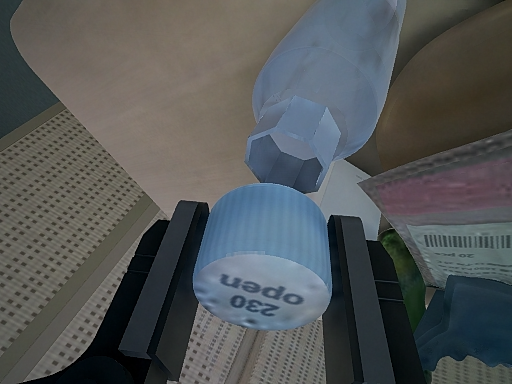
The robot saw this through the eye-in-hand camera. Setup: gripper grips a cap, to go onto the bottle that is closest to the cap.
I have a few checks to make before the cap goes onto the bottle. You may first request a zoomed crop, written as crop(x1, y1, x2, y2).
crop(120, 50, 400, 330)
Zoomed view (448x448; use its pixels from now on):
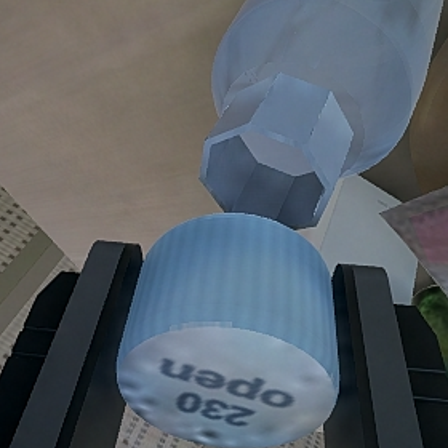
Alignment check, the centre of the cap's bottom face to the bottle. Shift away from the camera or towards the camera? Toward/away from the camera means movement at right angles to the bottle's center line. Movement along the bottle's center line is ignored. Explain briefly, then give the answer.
Leading end at [235, 284], bottle at [261, 184]
Gap along the axis ≈ 20.6 mm
Pushed straight on, it lands at [270, 208]
Its miss has a component of 17.8 px away from the camera
Scale that way ≈ 3.38 px/mm
Offset = 17.8 / 3.38 = 5.3 mm
=> Towards
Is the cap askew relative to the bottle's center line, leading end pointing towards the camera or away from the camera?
Away
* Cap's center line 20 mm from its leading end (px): [225, 382]
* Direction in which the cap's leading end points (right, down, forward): [0.10, -0.62, 0.78]
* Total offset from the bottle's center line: 6.5 mm
